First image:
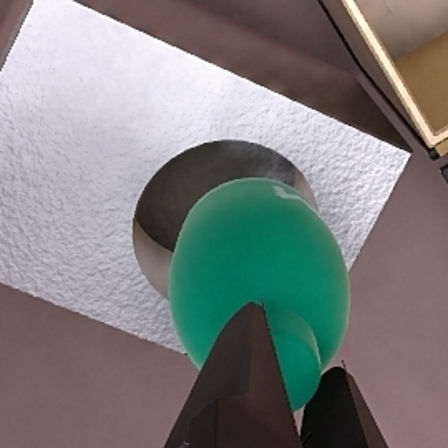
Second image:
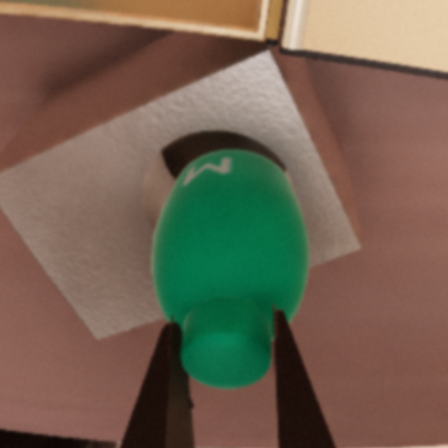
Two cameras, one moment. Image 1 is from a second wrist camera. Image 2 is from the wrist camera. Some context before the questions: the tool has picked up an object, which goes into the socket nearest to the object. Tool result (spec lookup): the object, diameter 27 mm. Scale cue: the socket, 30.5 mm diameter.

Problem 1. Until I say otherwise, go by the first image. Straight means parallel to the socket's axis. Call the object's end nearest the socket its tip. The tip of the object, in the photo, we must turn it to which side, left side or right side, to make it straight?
left
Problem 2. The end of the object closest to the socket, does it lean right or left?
It leans right.
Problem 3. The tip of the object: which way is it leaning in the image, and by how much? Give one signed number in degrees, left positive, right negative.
-5°
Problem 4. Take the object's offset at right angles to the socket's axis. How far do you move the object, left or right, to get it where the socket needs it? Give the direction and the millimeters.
3 mm left
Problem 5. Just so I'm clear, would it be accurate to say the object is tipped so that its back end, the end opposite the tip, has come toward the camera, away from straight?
No
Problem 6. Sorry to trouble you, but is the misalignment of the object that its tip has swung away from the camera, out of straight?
No
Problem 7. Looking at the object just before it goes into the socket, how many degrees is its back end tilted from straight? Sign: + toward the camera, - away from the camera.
-3°
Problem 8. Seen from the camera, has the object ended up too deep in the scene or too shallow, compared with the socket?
Too deep
